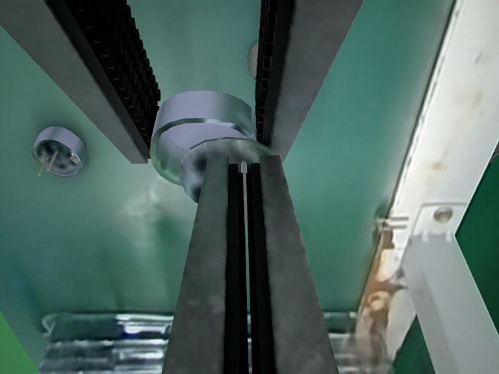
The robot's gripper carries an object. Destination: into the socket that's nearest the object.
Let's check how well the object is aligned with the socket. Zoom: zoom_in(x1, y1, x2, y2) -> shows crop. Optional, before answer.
zoom_in(130, 30, 360, 260)
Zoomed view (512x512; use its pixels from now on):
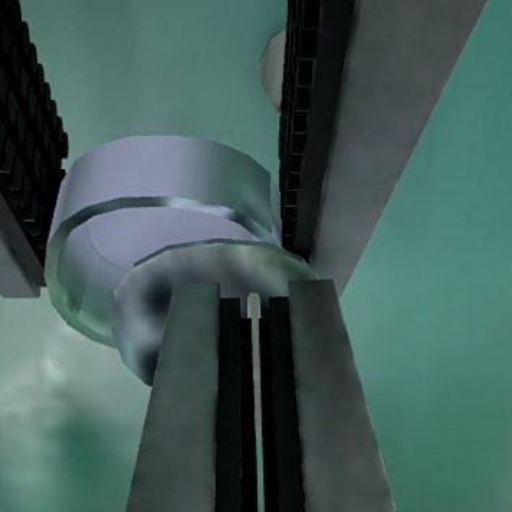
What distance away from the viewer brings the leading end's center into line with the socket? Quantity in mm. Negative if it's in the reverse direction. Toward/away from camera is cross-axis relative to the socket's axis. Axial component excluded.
-1.7
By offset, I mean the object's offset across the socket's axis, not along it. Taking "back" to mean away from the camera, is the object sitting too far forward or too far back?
too far back
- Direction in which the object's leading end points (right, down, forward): [-0.02, -0.53, 0.84]
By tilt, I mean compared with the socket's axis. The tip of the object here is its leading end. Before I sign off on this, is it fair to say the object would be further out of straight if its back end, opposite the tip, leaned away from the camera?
No
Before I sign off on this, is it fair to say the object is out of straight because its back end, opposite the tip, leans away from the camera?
No
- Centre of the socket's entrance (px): (166, 280)
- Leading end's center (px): (221, 320)
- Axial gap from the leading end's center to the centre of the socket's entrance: 4.2 mm
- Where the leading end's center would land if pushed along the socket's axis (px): (222, 295)
